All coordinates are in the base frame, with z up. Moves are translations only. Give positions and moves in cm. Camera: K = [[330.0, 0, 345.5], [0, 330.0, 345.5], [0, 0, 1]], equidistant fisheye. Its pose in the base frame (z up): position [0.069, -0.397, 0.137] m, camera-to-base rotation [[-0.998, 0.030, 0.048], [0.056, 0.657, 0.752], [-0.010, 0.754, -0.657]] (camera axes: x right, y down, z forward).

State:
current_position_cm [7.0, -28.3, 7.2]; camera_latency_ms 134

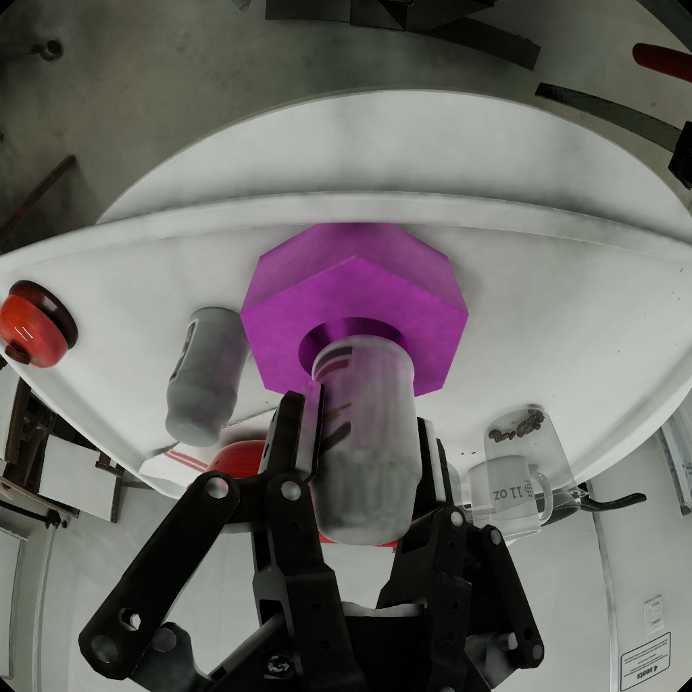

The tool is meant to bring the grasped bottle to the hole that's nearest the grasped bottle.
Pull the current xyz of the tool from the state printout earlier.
[7.0, -28.3, 7.2]
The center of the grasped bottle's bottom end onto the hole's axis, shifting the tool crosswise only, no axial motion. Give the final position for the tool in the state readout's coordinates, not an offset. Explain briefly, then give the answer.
Now at [7.0, -28.3, 7.2]
Move by [0.4, -0.4, 0.0]
x: 7.0 + 0.4 = 7.4
y: -28.3 - 0.4 = -28.7
z: 7.2 + 0.0 = 7.2
Final answer: [7.4, -28.7, 7.2]
